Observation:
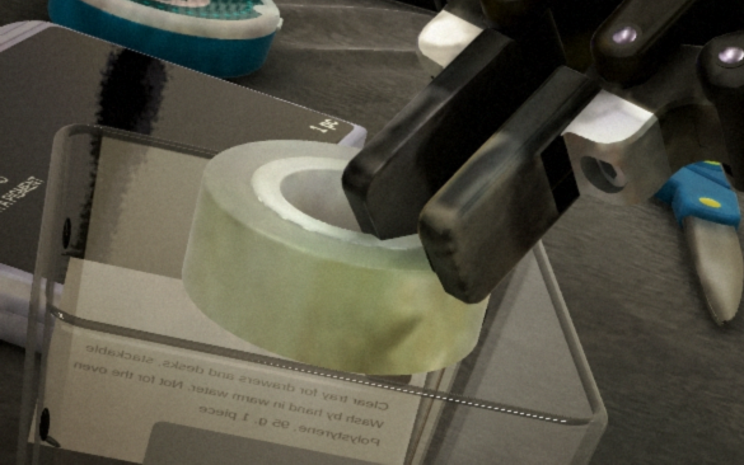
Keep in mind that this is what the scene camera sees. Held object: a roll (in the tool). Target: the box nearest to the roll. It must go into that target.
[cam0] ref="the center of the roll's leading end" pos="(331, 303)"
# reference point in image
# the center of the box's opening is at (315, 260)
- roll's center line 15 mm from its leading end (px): (350, 225)
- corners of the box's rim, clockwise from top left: (69, 120), (526, 219), (603, 423), (45, 311)
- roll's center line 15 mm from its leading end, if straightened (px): (352, 224)
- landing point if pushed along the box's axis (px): (327, 316)
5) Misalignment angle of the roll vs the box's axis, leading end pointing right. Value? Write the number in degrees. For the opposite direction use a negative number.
2
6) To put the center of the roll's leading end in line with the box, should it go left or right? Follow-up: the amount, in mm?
left, 5 mm
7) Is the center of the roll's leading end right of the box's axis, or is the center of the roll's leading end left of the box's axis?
right
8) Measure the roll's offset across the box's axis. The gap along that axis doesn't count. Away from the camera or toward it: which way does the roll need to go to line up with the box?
away
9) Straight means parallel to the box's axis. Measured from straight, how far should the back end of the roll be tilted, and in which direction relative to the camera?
3°, away from the camera
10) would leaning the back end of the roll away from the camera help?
yes
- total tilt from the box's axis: 3 deg
